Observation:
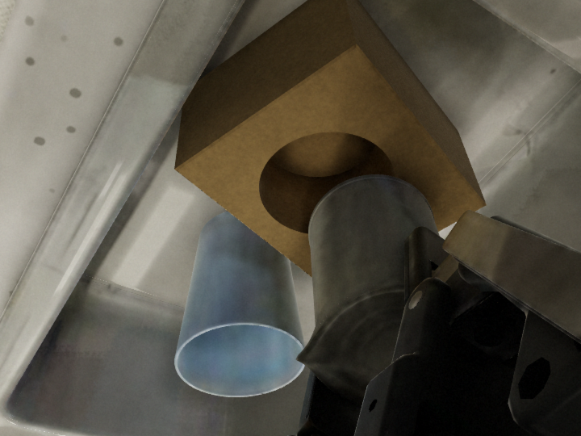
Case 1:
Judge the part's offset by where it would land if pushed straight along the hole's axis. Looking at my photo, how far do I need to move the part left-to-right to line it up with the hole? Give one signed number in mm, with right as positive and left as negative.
-12 mm
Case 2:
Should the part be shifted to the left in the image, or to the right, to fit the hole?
It should be shifted to the left.
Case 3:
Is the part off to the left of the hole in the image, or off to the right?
It's off to the right.
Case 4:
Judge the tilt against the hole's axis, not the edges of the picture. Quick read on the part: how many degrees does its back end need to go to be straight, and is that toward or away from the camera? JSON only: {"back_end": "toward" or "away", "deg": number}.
{"back_end": "away", "deg": 14}
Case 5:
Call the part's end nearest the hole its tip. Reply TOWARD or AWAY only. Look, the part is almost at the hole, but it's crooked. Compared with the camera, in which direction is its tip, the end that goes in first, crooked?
AWAY
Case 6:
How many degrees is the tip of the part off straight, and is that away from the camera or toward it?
14°, away from the camera
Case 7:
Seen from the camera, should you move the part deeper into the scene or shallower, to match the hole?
Shallower
